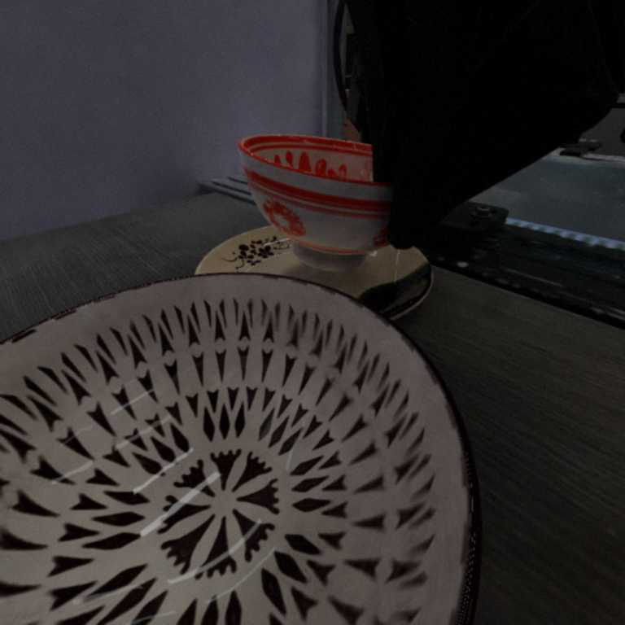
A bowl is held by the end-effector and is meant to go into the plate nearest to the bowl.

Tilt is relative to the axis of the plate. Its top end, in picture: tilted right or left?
right

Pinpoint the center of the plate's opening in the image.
(312, 261)

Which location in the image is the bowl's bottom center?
(329, 254)

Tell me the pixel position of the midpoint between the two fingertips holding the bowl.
(377, 230)

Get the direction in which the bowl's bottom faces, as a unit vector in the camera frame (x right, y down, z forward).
[-0.12, 0.80, 0.59]

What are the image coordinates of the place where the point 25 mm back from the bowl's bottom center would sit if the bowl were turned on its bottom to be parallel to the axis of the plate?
(329, 216)

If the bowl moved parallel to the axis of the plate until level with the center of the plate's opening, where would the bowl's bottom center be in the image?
(329, 260)
